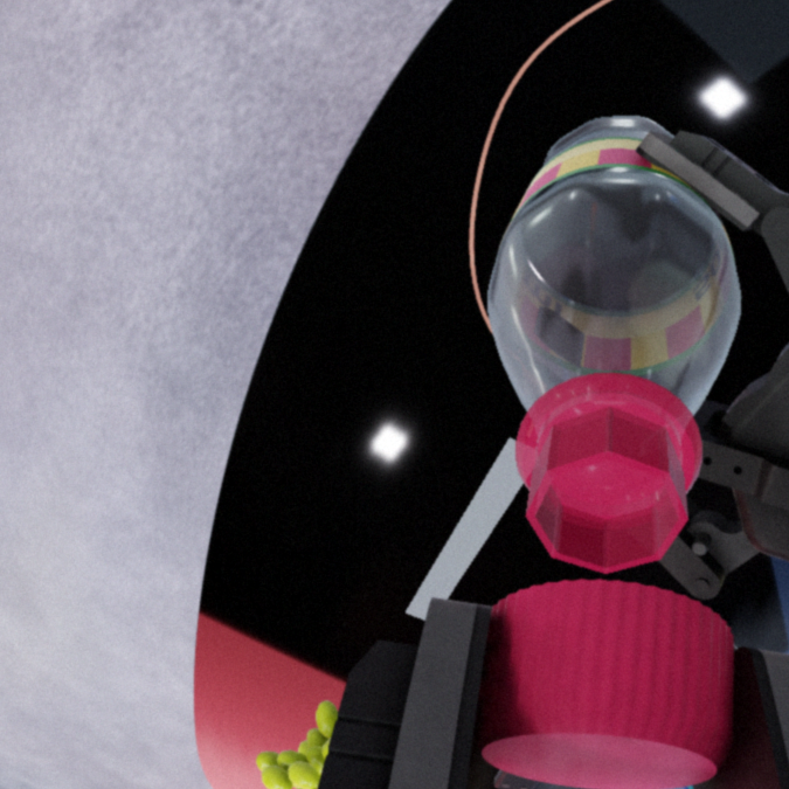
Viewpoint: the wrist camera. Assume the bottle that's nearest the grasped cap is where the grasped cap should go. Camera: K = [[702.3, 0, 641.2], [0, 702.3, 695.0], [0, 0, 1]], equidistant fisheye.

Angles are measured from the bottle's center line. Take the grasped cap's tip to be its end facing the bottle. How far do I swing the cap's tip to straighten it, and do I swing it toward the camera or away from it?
16°, away from the camera

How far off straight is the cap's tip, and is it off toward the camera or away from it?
16°, toward the camera

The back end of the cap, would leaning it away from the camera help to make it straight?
No

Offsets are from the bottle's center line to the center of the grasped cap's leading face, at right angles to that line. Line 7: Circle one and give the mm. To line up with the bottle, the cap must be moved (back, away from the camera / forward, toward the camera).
Back, away from the camera, 4.7 mm

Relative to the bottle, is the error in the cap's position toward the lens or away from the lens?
Toward the lens

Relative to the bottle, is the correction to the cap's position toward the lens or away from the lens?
Away from the lens

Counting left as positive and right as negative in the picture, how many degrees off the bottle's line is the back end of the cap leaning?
4°
